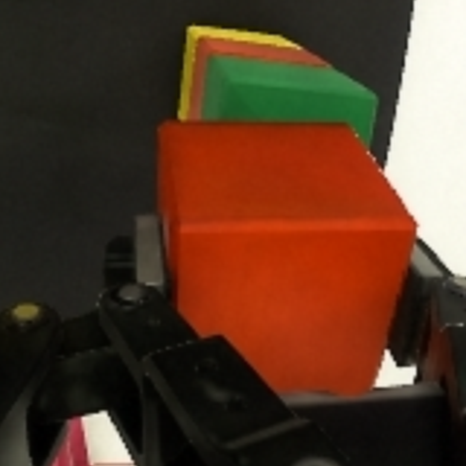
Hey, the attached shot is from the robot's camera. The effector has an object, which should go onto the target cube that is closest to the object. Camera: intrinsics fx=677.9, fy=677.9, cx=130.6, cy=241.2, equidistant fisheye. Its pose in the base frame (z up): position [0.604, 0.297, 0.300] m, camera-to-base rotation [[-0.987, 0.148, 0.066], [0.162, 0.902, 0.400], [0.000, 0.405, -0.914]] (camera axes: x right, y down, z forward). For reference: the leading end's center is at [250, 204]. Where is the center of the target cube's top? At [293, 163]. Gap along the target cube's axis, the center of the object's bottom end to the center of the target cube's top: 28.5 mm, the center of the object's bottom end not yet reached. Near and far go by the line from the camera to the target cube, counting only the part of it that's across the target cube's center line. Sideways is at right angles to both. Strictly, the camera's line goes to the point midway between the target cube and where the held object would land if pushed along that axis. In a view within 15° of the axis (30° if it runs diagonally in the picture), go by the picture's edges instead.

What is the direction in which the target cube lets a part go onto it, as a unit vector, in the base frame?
[0.00, 0.00, -1.00]

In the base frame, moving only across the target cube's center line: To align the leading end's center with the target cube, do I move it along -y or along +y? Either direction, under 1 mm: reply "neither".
neither

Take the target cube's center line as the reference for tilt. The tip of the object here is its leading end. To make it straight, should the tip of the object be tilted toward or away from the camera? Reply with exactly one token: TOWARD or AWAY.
AWAY

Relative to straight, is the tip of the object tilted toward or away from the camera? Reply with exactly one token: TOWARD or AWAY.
TOWARD

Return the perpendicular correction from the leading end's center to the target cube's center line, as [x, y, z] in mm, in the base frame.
[-18.4, 0.1, 0.0]

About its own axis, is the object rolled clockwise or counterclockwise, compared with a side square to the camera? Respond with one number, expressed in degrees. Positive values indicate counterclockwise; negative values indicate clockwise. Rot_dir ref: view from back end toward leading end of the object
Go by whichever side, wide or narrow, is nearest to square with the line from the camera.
-19

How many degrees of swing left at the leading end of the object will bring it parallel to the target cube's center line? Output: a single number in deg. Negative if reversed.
5

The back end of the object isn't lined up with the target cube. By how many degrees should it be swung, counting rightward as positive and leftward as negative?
+5°

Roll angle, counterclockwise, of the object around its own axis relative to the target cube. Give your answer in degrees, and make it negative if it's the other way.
5

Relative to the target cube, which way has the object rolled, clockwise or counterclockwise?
counterclockwise

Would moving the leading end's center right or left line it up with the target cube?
right

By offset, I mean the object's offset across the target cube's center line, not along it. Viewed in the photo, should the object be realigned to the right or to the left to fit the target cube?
Right

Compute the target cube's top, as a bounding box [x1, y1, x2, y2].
[207, 78, 379, 240]

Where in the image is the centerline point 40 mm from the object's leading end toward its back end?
[277, 296]

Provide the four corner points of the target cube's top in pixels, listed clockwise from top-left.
[225, 78], [379, 96], [351, 240], [207, 229]

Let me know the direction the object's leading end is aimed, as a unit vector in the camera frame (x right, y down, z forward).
[0.00, -0.55, 0.84]

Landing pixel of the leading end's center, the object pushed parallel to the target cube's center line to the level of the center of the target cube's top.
[235, 171]

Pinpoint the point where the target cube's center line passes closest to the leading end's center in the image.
[316, 195]

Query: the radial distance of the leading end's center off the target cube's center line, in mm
18.4 mm
